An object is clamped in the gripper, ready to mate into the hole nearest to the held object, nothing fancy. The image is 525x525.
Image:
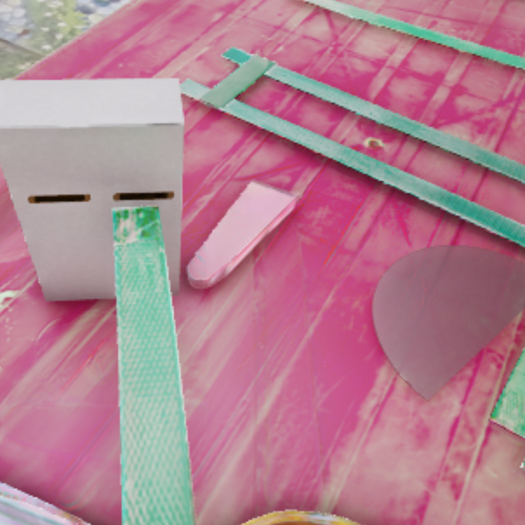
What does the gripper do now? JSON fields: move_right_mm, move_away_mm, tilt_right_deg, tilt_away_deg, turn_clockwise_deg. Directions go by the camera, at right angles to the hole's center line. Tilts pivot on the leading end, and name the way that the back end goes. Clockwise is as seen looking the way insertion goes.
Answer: {"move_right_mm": 3.0, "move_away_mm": 5.9, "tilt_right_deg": 0, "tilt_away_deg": 4, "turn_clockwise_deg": 2}
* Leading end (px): (135, 207)
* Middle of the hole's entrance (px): (143, 196)
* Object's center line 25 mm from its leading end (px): (138, 261)
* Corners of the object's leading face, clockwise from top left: (112, 208), (158, 205), (158, 207), (113, 210)
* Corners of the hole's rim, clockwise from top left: (118, 193), (168, 192), (168, 198), (119, 200)
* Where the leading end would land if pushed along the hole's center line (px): (134, 182)
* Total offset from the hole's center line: 6.6 mm
